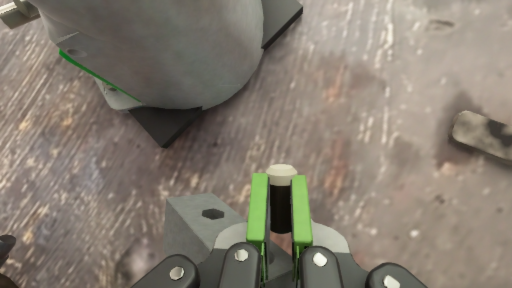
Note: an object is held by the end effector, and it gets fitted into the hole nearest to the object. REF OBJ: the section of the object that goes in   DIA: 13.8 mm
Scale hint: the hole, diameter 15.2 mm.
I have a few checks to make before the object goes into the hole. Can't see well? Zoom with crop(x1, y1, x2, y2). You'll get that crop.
crop(210, 148, 350, 288)
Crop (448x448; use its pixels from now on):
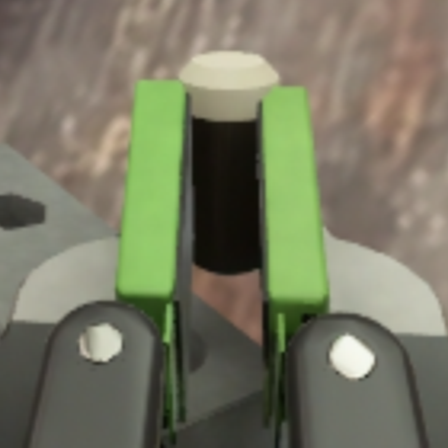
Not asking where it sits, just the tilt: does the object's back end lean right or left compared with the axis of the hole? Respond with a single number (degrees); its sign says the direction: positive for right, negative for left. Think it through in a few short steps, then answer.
Leading end at (228, 259)
20 mm back along its center line: (228, 126)
If it were straight, that would be at (248, 129)
The difference has a component of 20.4 px left
At about 7.12 px/mm, that's 20.4 / 7.12 = 2.9 mm
Its back end leans asin(2.9 / 20) = 8° that way, so its leading end points right
Answer: -8
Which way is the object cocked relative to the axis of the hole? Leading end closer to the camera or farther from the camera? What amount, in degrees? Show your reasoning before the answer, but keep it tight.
Leading end at (228, 259)
20 mm back along its center line: (228, 126)
If it were straight, that would be at (248, 129)
The difference has a component of 0.5 px farther from the camera
At about 2.29 px/mm, that's 0.5 / 2.29 = 0.2 mm
Its back end leans asin(0.2 / 20) = 1° that way, so its leading end points closer to the camera
Answer: closer, 1°
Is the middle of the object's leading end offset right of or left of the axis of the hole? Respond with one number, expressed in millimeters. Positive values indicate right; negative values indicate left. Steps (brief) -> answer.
Leading end at (228, 259), hole at (154, 344)
Gap along the axis ≈ 12.6 mm
Pushed straight in, it lands at (216, 337)
Its miss has a component of 59.8 px right
Scale that way ≈ 6.89 px/mm
Offset = 59.8 / 6.89 = 8.7 mm
Answer: 8.7
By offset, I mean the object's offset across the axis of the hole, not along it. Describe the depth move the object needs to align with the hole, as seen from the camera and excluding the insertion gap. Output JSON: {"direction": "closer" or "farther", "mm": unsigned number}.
{"direction": "closer", "mm": 4.5}
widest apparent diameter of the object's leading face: 93 px
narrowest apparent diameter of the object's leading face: 43 px
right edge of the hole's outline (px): (207, 354)
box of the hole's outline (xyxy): [102, 313, 207, 378]
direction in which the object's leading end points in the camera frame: [0.01, 0.99, 0.15]
